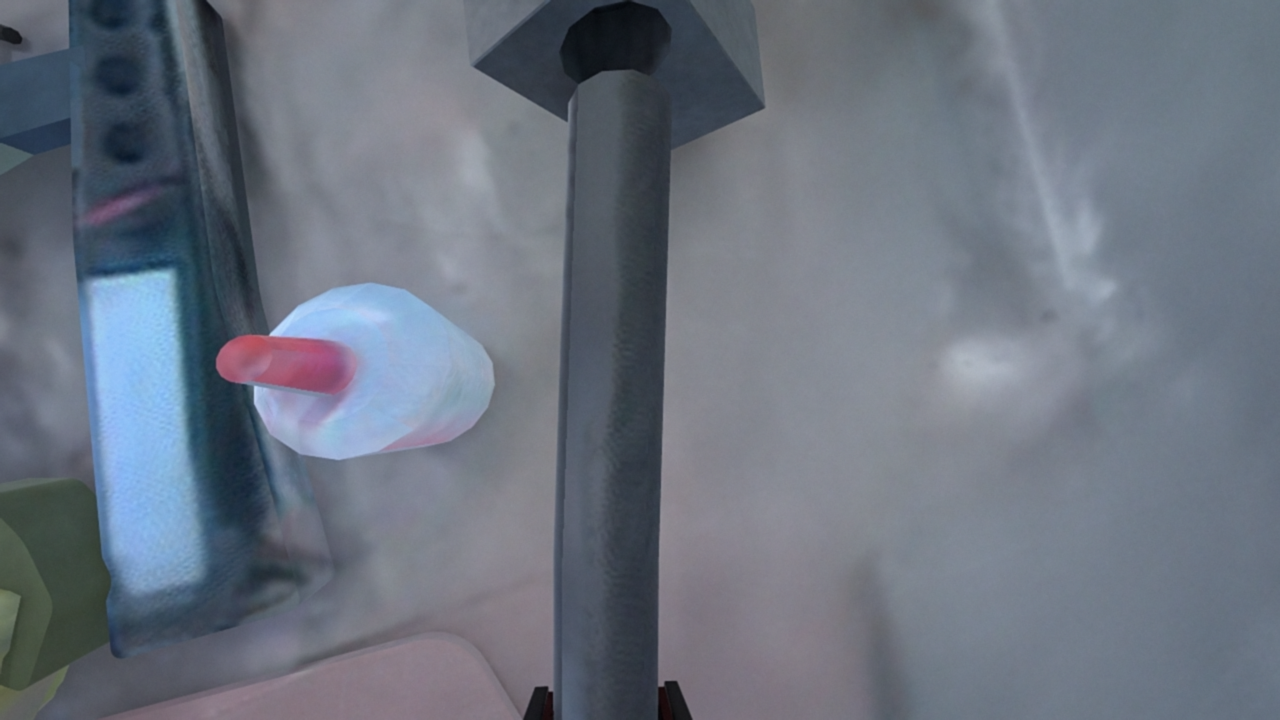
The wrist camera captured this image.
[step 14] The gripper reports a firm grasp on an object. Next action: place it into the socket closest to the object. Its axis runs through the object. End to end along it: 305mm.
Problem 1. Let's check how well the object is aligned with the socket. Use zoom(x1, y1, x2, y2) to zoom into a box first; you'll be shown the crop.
zoom(360, 0, 1000, 640)
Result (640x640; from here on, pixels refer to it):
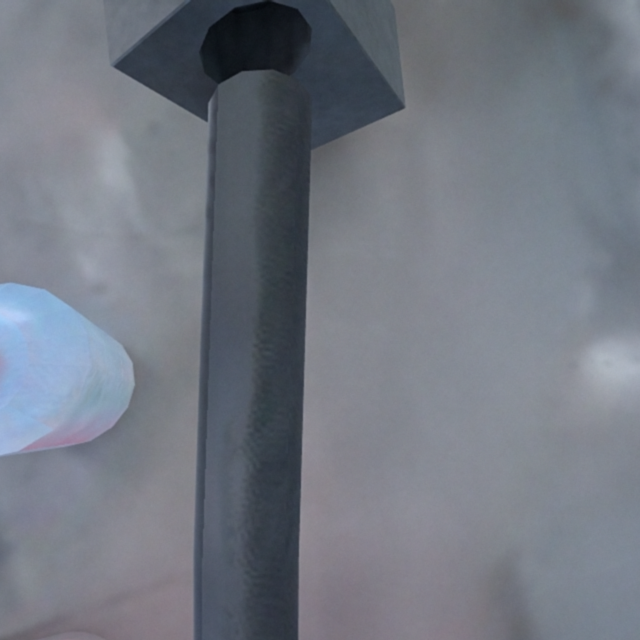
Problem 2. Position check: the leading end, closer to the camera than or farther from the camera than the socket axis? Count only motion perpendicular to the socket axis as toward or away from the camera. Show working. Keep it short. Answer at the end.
Leading end at [260, 108], socket at [255, 51]
Gap along the axis ≈ 16.9 mm
Pushed straight in, it lands at [255, 61]
Its miss has a component of 9.2 px farther from the camera
Scale that way ≈ 2.16 px/mm
Offset = 9.2 / 2.16 = 4.3 mm
Answer: Farther
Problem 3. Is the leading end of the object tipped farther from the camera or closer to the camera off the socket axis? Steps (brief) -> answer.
Leading end at [260, 108]
50 mm back along its center line: [257, 248]
If it were straight, that would be at [275, 250]
The difference has a component of 2.7 px closer to the camera
At about 0.82 px/mm, that's 2.7 / 0.82 = 3.3 mm
Its back end leans asin(3.3 / 50) = 4° that way, so its leading end points farther from the camera
Answer: Farther
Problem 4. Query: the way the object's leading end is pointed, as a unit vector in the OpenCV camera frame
[0.02, -1.00, 0.07]
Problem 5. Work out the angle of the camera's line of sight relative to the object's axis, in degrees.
55
